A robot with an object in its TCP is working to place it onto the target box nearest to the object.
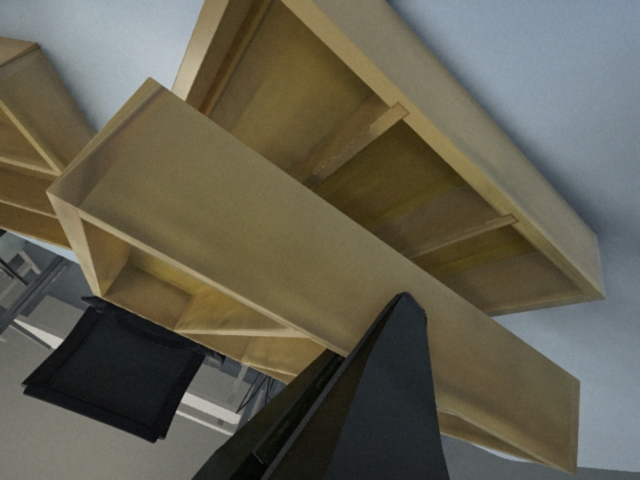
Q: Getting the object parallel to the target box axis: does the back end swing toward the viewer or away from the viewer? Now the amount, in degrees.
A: toward, 8°
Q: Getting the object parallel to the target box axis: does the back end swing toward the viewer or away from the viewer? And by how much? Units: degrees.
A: toward, 8°
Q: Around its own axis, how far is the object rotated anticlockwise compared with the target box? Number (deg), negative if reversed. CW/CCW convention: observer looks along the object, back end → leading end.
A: 1
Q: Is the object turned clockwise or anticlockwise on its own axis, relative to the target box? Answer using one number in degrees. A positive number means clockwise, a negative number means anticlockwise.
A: -1
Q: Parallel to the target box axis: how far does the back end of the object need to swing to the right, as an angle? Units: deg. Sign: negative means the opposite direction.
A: 1
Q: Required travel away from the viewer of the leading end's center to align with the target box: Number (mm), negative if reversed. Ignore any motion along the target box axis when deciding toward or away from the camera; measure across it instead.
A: -20.7
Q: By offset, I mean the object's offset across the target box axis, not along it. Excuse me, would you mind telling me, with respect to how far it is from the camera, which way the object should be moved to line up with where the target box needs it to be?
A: Nearer the camera
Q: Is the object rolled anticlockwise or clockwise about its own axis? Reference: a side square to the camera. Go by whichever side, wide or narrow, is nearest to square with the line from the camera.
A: clockwise
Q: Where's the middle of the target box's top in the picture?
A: [298, 254]
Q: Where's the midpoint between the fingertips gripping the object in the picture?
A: [411, 322]
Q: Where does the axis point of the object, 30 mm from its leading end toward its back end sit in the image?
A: [263, 340]
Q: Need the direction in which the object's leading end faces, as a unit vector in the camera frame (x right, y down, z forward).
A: [0.36, -0.83, 0.43]
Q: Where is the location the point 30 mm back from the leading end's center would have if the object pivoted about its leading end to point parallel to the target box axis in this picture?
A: [264, 339]
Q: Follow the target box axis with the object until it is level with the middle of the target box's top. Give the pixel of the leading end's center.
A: [295, 269]
